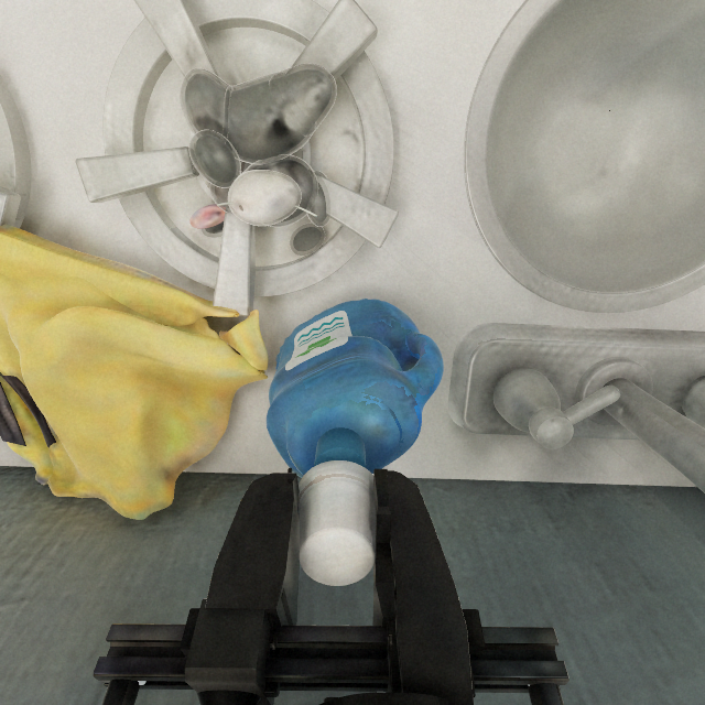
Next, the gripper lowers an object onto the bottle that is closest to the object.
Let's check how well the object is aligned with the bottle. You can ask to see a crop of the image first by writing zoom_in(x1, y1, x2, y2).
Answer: zoom_in(220, 400, 420, 600)
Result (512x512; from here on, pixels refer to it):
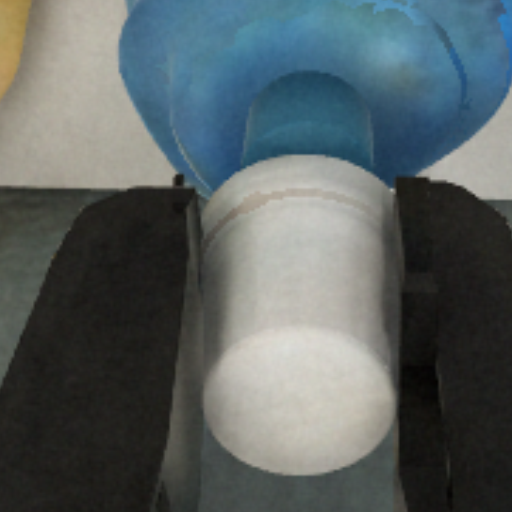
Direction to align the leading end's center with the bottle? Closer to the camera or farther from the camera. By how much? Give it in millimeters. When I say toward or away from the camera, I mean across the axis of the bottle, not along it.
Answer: closer, 7.1 mm
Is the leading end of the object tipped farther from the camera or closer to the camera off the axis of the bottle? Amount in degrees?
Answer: closer, 3°
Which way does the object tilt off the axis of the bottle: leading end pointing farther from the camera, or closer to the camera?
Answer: closer
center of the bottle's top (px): (307, 181)
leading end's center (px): (304, 242)
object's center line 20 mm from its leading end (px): (300, 375)
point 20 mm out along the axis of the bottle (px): (302, 297)
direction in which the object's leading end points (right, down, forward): [-0.01, -0.37, 0.93]
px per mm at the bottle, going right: 8.7
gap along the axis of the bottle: 1.5 mm
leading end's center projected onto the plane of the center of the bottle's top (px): (304, 234)
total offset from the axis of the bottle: 7.1 mm
